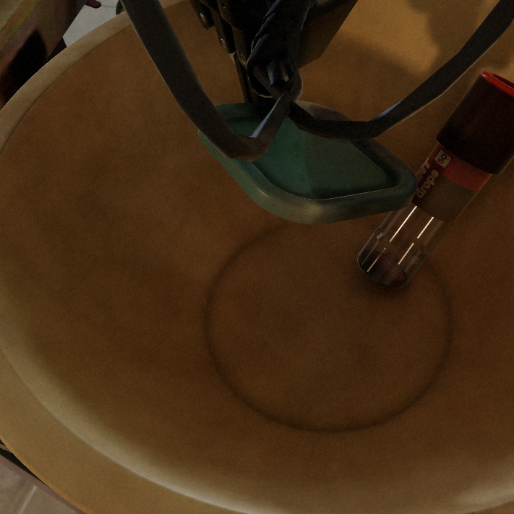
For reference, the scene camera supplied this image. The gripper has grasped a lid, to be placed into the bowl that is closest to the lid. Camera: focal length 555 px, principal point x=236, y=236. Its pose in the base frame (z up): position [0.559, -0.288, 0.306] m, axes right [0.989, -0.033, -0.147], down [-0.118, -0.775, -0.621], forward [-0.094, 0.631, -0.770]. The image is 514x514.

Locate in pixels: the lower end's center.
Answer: x=305, y=159
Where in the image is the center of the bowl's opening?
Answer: x=323, y=228
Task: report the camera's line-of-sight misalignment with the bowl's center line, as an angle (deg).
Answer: 39
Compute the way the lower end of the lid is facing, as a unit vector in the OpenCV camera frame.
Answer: [-0.23, 0.76, 0.60]
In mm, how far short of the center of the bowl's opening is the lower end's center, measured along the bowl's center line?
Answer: 21.5 mm
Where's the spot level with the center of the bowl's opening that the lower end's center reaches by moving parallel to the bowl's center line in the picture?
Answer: x=307, y=190
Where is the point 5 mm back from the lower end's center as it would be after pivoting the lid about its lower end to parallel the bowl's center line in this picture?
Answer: x=304, y=152
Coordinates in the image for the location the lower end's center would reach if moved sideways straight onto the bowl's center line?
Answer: x=321, y=198
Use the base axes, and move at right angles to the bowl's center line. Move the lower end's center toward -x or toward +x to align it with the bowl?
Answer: +x
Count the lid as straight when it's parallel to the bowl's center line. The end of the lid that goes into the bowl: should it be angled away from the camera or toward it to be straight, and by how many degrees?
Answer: Away from the camera, 14°
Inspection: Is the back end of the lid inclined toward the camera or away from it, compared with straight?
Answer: The back end is inclined 14° away from the camera.
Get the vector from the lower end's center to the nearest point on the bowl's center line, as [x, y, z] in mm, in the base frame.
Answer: [4.8, -26.6, 0.0]
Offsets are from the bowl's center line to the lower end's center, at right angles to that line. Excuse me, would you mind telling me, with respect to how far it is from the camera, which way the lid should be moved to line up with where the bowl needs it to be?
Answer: Nearer the camera
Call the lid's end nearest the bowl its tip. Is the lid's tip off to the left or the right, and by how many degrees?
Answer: The left, 21°
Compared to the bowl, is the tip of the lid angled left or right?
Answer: Left.
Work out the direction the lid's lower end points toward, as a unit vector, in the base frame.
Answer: [-0.37, -0.20, -0.91]
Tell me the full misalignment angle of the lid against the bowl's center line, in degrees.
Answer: 25
